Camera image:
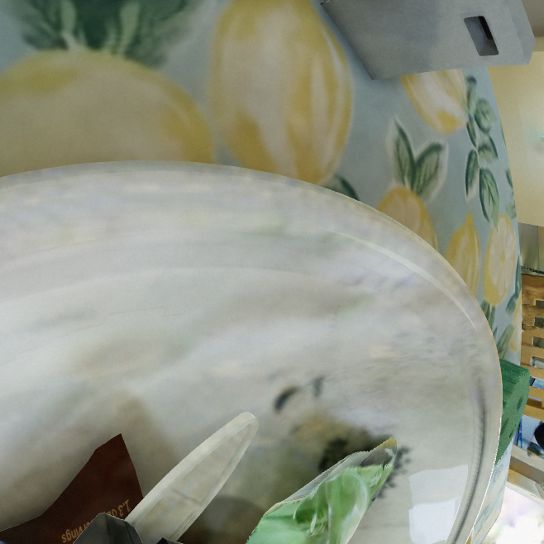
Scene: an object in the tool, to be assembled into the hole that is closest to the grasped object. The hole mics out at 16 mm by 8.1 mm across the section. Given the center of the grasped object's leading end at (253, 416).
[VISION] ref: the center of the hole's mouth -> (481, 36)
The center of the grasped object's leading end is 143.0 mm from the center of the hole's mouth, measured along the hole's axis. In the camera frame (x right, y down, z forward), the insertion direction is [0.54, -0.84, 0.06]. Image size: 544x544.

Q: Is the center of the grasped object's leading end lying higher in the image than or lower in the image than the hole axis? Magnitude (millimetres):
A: higher, 0.3 mm

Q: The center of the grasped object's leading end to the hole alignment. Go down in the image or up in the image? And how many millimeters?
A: down, 0.3 mm
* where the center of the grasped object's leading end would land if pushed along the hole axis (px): (482, 35)
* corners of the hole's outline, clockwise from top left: (462, 18), (483, 15), (499, 54), (479, 56)
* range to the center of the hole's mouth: 15.8 cm
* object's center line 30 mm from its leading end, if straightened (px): (173, 538)

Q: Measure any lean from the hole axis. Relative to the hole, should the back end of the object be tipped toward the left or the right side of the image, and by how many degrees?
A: Toward the right side, 8 degrees

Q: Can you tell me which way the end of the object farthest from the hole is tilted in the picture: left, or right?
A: Left
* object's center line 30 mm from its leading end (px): (155, 525)
